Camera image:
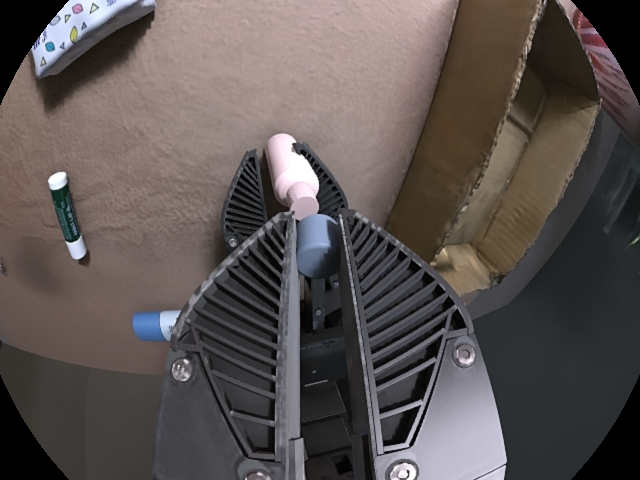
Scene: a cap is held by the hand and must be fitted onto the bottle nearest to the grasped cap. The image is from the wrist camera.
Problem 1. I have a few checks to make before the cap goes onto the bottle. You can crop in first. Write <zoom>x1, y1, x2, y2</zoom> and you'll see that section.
<zoom>250, 150, 370, 270</zoom>
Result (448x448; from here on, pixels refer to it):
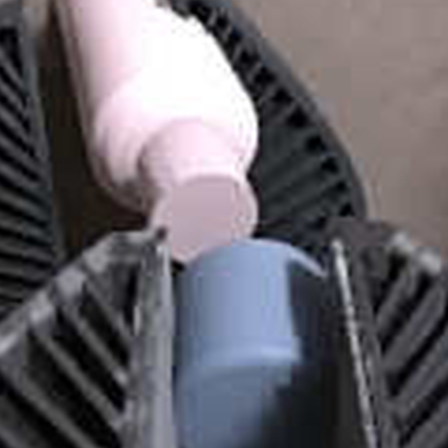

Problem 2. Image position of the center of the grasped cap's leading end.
(251, 303)

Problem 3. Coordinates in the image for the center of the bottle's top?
(205, 220)

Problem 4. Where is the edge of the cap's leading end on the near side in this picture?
(227, 236)

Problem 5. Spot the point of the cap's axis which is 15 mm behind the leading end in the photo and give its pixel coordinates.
(257, 424)

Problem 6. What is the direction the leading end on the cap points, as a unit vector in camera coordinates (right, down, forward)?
[-0.04, -0.66, 0.75]

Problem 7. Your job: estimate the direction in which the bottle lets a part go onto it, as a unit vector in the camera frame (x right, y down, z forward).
[-0.26, -0.66, 0.71]

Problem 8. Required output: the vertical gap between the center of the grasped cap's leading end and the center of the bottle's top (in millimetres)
16.2 mm

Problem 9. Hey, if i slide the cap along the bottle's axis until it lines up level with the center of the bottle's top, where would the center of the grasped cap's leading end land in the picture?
(211, 205)

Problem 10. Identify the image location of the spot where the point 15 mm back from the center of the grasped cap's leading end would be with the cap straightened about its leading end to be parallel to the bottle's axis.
(299, 423)

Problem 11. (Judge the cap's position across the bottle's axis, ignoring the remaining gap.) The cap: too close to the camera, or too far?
Too close

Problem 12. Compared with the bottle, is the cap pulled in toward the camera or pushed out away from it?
Pulled in

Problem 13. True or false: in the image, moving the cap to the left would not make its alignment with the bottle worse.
True

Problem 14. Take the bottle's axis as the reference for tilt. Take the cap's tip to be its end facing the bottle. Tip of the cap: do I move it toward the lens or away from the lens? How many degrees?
Toward the lens, 5°

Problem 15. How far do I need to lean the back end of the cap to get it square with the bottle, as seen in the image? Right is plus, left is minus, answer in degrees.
12°

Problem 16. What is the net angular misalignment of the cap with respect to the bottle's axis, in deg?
13°
